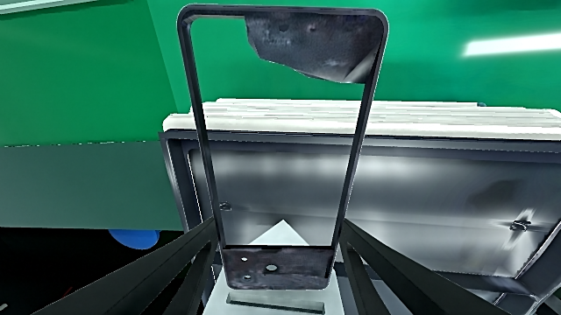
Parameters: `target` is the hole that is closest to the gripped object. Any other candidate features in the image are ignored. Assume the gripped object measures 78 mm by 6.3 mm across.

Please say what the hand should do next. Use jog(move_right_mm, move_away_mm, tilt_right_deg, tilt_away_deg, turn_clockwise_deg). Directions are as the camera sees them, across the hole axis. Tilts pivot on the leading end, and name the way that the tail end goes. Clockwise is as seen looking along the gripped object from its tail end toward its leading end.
jog(-2.6, -2.3, -1, 3, 5)
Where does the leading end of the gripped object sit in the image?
(277, 286)
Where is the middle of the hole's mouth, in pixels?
(274, 302)
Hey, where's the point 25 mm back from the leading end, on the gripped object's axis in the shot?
(278, 266)
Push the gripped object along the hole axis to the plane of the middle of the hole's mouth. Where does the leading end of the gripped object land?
(277, 299)
